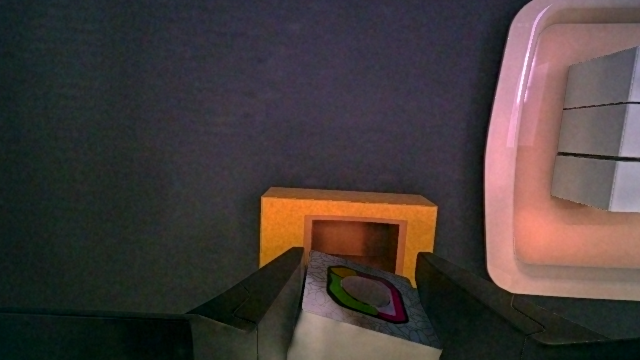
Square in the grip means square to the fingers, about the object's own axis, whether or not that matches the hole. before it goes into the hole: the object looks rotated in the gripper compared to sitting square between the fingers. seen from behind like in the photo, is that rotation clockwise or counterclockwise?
clockwise
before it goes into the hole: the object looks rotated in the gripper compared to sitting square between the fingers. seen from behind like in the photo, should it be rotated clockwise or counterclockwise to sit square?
counterclockwise
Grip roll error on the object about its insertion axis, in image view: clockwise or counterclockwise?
clockwise
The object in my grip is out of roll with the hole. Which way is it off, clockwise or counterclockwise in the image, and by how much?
Clockwise, by 13.6°.
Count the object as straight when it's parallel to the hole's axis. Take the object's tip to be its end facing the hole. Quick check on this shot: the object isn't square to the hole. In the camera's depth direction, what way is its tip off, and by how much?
Toward the camera, 2.6°
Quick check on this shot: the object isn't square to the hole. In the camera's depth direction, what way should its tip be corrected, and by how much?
Away from the camera, 2.6°
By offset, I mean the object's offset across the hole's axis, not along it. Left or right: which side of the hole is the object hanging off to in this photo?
left
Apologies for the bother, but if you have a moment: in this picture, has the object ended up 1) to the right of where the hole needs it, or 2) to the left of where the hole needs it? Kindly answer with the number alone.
2
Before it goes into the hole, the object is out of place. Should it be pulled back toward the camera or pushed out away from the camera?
Pulled back
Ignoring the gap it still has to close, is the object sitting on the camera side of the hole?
No
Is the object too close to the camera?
No.
